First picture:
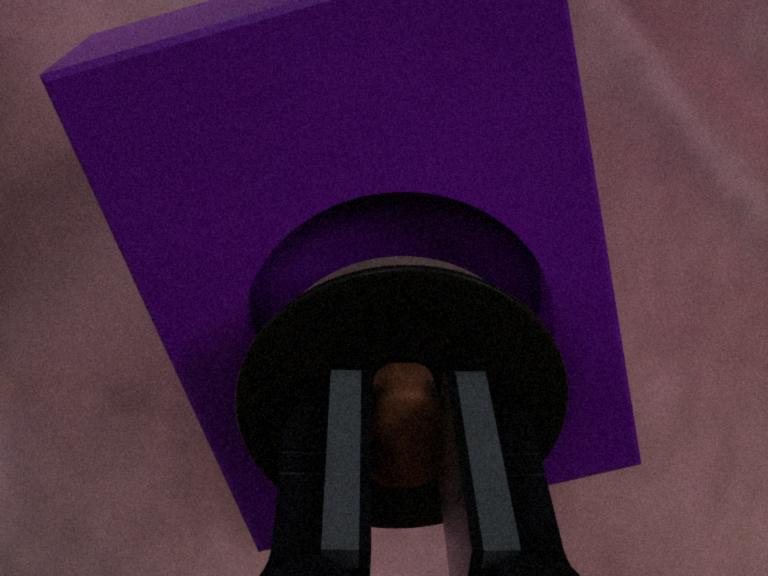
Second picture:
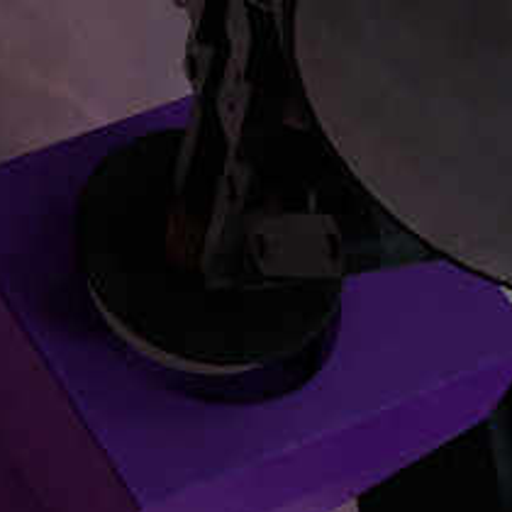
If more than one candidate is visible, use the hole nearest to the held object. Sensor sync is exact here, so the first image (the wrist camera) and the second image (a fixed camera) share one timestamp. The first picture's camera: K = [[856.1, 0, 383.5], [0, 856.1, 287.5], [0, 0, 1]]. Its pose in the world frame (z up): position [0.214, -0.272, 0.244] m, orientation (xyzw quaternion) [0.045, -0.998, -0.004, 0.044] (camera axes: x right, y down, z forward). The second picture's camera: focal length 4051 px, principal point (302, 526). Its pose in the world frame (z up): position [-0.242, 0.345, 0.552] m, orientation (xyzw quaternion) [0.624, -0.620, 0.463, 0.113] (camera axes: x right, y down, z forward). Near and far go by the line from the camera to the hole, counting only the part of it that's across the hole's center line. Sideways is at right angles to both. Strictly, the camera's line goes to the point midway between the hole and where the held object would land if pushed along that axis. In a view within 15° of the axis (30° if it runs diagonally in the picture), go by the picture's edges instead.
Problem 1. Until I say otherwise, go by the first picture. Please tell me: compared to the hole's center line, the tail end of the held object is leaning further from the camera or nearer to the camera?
further
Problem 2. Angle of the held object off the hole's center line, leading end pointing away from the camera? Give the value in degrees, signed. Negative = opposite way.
-4
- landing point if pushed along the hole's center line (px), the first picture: (398, 356)
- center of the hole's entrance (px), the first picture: (399, 337)
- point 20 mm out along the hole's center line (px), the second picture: (239, 235)
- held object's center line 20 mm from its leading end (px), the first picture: (404, 435)
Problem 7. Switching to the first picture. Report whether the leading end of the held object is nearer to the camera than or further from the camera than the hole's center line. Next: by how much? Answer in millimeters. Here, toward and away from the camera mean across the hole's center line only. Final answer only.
further, 4.3 mm
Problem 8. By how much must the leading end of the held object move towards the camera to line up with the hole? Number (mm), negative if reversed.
4.3
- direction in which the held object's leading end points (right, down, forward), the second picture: [-0.27, 0.48, 0.84]
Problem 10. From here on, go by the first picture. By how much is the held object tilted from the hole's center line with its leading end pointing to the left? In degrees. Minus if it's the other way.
-1
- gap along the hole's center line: 3.6 mm
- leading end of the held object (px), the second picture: (196, 277)
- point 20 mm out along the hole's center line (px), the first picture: (405, 397)
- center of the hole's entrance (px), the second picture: (209, 284)
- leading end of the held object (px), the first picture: (399, 366)
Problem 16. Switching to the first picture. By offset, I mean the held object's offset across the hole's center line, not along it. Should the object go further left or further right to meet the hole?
right
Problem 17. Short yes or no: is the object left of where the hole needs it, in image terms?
Yes
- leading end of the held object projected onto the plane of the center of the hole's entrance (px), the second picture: (191, 285)
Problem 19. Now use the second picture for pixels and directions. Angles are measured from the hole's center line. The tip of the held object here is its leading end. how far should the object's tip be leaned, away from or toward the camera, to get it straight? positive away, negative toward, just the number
-2°
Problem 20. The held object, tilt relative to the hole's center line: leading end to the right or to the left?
right
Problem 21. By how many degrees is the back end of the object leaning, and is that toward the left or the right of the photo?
3°, toward the left.
